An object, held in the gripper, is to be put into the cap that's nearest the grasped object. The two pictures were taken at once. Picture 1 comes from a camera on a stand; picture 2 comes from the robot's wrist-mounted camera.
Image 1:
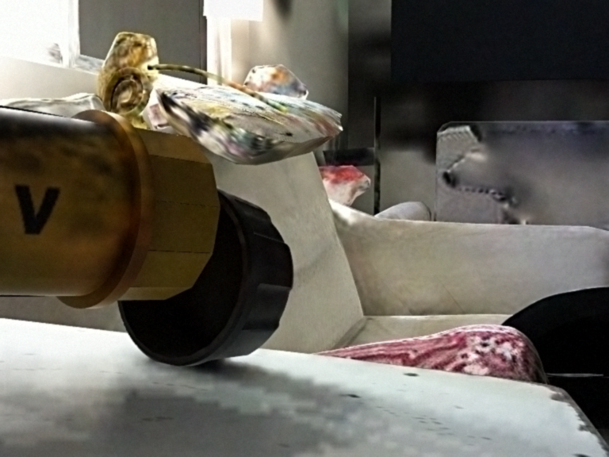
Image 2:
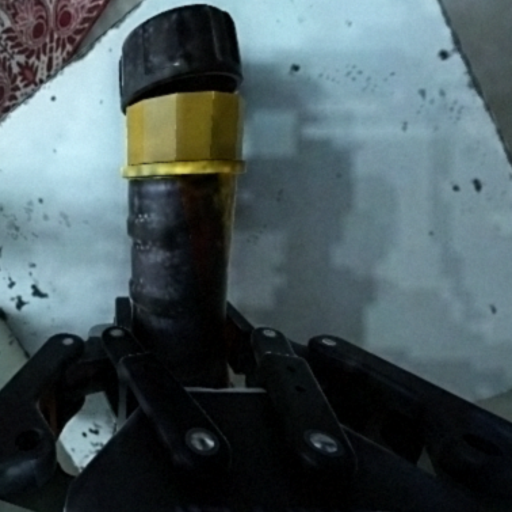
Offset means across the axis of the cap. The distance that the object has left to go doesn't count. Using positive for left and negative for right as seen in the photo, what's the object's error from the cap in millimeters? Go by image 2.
-0.9 mm
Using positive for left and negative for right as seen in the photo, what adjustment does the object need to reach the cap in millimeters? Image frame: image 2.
+0.9 mm
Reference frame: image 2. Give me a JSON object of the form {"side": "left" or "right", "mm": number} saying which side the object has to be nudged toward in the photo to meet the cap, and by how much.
{"side": "left", "mm": 0.9}
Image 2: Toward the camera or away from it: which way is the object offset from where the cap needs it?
Toward
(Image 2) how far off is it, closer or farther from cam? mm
closer, 15.1 mm
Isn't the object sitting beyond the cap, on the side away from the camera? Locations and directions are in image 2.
No
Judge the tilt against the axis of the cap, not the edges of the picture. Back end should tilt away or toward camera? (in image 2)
toward
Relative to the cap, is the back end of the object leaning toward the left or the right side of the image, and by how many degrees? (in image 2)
Toward the left side, 8 degrees
